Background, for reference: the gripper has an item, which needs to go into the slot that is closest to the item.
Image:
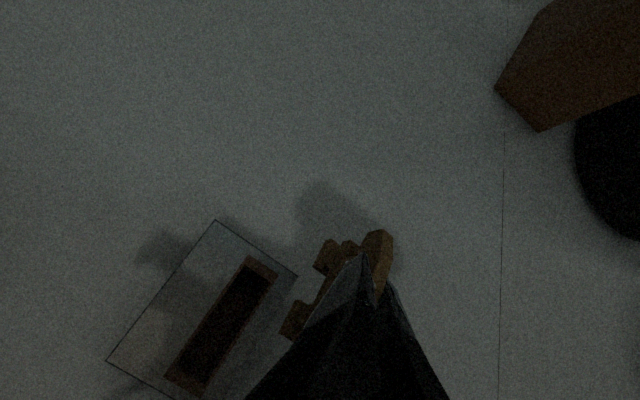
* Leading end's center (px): (313, 289)
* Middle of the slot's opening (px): (225, 321)
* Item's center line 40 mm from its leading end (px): (369, 288)
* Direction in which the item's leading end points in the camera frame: [-0.50, 0.23, 0.83]
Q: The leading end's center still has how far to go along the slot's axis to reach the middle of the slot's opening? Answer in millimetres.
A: Unclear when looking along the axis: probably 8 to 25 mm. A look from the side would settle it.
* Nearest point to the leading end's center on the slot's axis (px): (228, 328)
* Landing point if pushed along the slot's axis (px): (301, 286)
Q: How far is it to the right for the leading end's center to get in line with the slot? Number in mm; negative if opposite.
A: -35
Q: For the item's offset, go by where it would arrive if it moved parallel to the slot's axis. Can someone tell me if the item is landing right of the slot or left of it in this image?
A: It's landing right of it.
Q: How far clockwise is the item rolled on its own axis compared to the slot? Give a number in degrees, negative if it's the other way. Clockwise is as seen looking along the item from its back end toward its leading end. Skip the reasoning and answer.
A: -1
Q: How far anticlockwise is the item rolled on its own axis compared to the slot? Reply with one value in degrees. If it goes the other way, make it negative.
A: 1
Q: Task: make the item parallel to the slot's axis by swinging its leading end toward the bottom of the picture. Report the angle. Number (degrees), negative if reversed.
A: -3
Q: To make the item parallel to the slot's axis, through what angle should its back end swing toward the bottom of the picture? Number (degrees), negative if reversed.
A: 3
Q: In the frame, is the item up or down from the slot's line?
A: It's up from the line in the frame.
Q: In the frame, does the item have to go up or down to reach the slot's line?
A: It has to go down in the frame.
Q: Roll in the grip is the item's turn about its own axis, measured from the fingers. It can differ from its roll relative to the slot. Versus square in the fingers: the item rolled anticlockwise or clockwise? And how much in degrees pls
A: Clockwise, 1 deg
